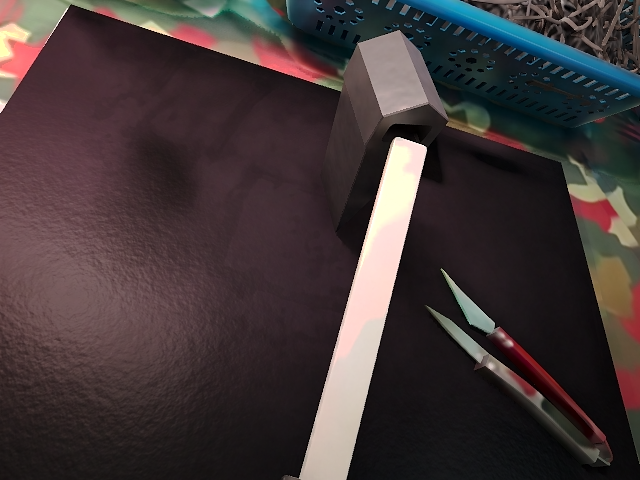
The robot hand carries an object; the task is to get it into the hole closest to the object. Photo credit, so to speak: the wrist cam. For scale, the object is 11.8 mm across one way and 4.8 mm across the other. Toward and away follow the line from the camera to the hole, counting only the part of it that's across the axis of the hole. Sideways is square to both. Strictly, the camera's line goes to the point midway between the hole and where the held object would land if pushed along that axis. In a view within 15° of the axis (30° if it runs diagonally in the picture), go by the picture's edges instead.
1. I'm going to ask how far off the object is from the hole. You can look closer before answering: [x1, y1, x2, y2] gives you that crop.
[360, 110, 530, 280]
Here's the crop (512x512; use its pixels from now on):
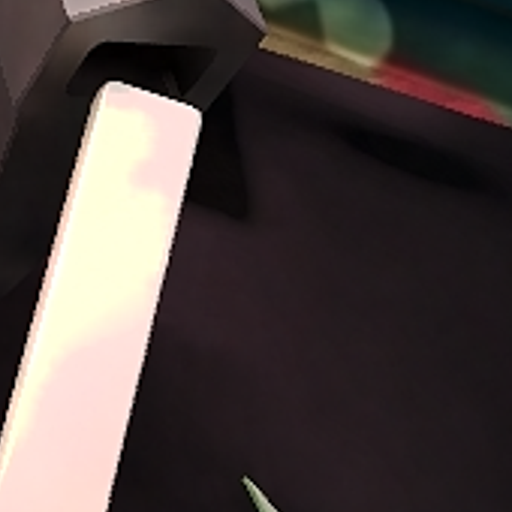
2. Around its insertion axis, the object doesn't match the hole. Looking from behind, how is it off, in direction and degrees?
Counter-clockwise by 11.1°
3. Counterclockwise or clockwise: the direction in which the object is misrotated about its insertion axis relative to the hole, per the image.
counterclockwise
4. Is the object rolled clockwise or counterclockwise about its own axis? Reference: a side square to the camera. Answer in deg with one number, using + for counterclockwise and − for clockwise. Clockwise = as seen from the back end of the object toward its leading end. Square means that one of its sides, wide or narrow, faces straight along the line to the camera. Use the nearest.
-10.2
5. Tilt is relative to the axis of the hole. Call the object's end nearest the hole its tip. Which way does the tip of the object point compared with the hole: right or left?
Right
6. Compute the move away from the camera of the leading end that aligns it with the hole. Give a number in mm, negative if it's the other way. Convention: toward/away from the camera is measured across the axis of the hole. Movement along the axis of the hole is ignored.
0.4
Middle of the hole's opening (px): (140, 72)
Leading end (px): (149, 101)
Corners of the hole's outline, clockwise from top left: (96, 40), (223, 47), (181, 101), (58, 96)
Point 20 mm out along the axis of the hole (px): (194, 219)
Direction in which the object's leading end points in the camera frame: [0.28, -0.91, 0.31]
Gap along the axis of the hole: 4.3 mm
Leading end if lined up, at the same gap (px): (152, 102)
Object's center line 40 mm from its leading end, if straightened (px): (266, 422)
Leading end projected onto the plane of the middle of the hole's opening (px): (138, 71)
